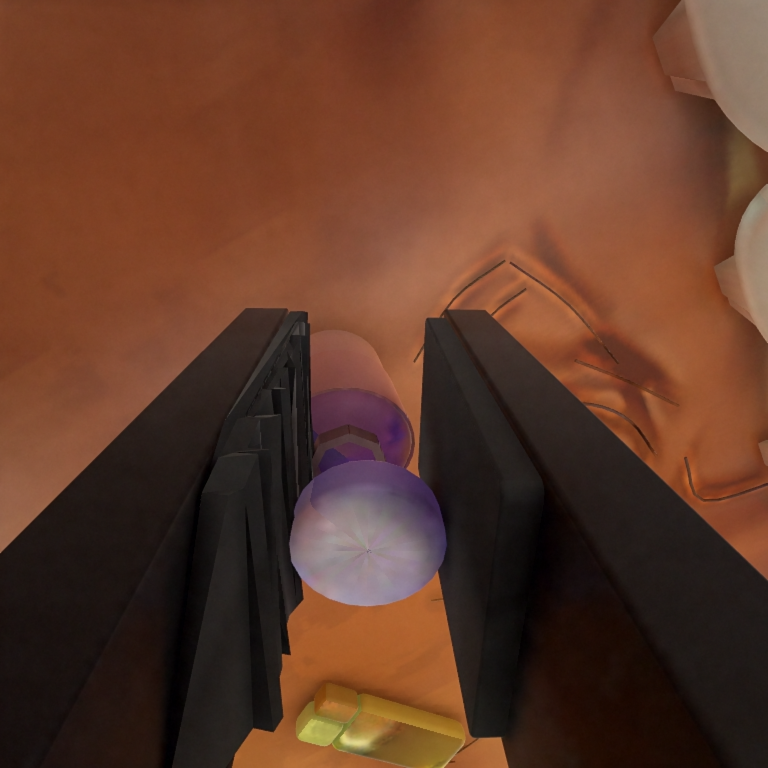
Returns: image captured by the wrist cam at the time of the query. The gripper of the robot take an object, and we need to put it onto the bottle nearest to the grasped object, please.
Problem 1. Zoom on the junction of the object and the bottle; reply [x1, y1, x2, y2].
[190, 320, 510, 640]
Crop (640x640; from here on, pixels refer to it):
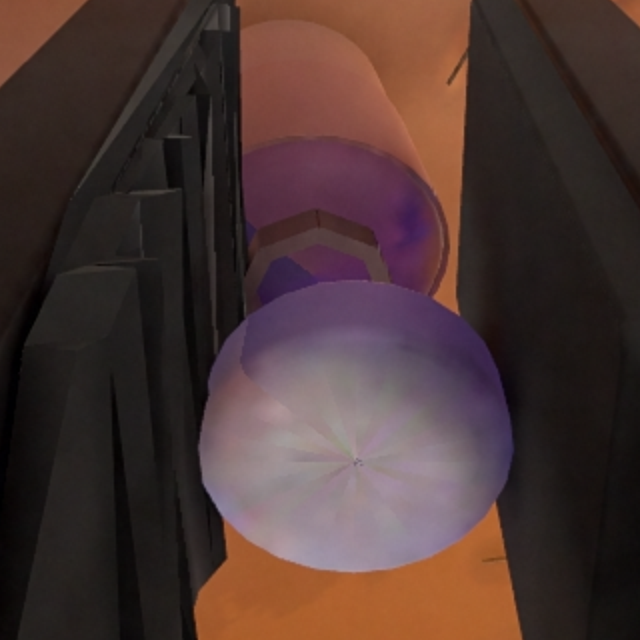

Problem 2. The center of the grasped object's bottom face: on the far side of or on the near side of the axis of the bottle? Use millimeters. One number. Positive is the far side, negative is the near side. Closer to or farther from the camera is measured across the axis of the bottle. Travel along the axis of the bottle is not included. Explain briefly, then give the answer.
Leading end at [355, 390], bottle at [316, 301]
Gap along the axis ≈ 21.0 mm
Pushed straight on, it lands at [329, 239]
Its miss has a component of 59.2 px to the near side
Scale that way ≈ 10.77 px/mm
Offset = 59.2 / 10.77 = 5.5 mm
Answer: -5.5

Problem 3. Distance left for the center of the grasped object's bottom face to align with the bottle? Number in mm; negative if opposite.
1.8

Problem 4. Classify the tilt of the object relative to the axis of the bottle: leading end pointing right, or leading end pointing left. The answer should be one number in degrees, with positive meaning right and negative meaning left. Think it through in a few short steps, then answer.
Leading end at [355, 390]
10 mm back along its center line: [357, 492]
If it were straight, that would be at [374, 501]
The difference has a component of 15.5 px left
At about 19.06 px/mm, that's 15.5 / 19.06 = 0.8 mm
Its tail end leans asin(0.8 / 10) = 5° that way, so its leading end points right
Answer: 5

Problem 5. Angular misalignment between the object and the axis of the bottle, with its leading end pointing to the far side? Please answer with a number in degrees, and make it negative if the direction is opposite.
4

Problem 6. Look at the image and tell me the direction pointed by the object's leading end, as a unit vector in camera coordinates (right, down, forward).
[-0.04, -0.28, 0.96]

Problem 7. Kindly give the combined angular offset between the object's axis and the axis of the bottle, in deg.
6°
